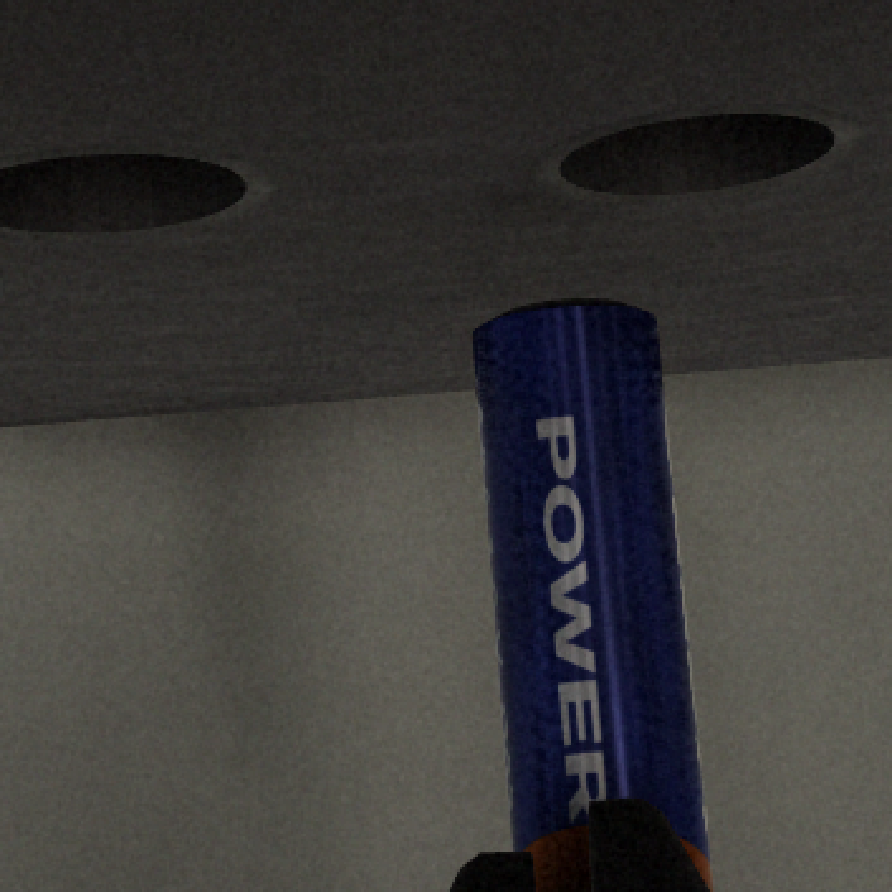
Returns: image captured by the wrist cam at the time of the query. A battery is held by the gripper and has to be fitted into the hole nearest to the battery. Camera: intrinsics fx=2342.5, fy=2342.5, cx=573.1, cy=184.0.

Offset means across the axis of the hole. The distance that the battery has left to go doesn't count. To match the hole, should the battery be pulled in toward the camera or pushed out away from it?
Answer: Pulled in
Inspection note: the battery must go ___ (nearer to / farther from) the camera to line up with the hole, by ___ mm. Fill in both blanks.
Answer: Nearer to, 6.8 mm
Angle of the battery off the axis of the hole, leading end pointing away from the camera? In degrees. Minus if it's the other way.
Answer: 0.6
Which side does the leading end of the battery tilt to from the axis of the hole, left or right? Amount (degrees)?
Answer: 0.6 deg right
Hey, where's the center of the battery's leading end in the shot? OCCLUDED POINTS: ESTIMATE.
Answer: (563, 313)
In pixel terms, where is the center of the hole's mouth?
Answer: (696, 156)
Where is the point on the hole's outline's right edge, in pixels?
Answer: (835, 141)
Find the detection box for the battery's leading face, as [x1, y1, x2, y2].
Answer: [471, 291, 655, 334]
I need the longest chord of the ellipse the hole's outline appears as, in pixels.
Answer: 277
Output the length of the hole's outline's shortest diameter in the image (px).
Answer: 75
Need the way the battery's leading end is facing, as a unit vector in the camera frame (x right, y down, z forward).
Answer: [-0.09, -0.96, 0.27]
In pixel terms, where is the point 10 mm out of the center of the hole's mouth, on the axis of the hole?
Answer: (718, 339)
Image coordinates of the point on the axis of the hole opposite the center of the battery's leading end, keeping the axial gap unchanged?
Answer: (710, 270)
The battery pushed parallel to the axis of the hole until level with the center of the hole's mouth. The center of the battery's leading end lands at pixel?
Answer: (552, 205)
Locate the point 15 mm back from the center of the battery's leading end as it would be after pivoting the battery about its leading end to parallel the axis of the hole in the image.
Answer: (590, 585)
